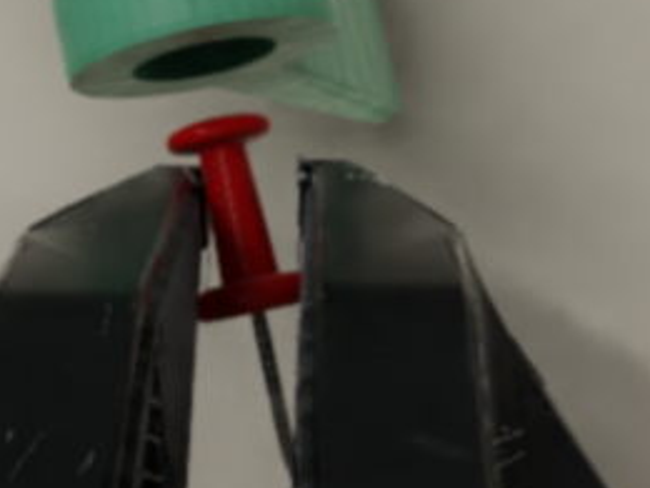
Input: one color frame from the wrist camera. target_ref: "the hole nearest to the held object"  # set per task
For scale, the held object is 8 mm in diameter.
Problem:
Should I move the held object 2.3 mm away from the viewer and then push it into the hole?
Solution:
Not yet. That move goes the wrong way. Swing the held object's rear end 4° toward the viewer, pivoting on its leading end. Move the held object 2.3 mm toward the viewer. Then guide it straight in.
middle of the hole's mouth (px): (204, 60)
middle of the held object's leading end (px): (215, 118)
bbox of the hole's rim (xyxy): [131, 37, 276, 81]
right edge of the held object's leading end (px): (267, 106)
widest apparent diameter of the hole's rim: 148 px
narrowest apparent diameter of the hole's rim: 33 px
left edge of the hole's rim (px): (131, 75)
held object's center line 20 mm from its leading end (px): (282, 425)
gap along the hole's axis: 3.4 mm
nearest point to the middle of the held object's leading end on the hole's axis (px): (215, 111)
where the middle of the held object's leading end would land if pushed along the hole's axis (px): (204, 68)
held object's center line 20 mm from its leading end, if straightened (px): (280, 426)
